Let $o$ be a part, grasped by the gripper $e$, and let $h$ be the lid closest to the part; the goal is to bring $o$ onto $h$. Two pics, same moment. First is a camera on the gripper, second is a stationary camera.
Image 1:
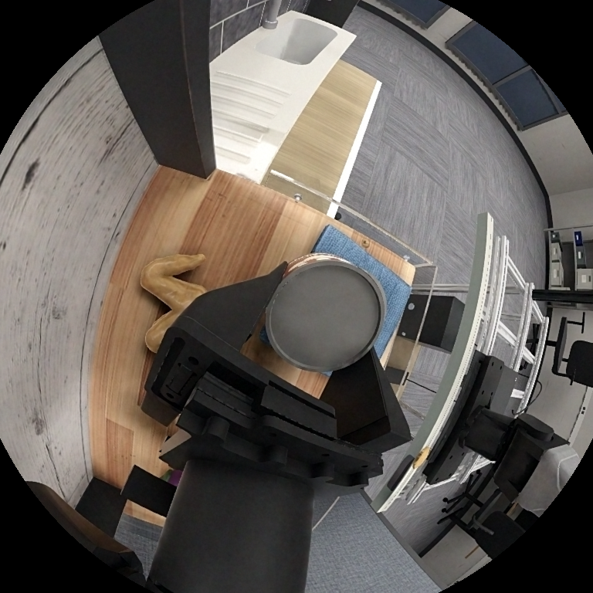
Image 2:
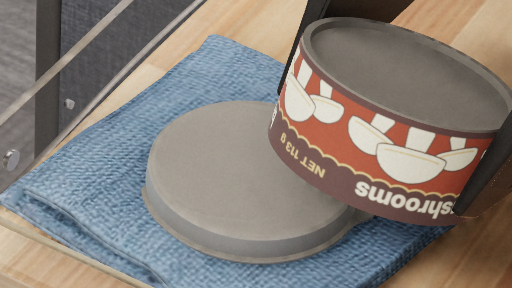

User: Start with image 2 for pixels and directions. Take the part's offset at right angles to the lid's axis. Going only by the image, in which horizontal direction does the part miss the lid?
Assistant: Rightward

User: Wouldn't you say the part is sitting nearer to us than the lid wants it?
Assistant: Yes

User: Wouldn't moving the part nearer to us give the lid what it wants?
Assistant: No

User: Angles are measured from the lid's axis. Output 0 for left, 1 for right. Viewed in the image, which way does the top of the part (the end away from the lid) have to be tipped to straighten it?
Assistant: 0

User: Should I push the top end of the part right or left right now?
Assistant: Left

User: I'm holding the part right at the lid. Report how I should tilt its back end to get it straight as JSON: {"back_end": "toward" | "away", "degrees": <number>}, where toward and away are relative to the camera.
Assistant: {"back_end": "toward", "degrees": 16}

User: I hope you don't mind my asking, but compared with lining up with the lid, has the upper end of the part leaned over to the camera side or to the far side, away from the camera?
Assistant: Far side

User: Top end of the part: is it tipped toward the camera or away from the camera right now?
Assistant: away
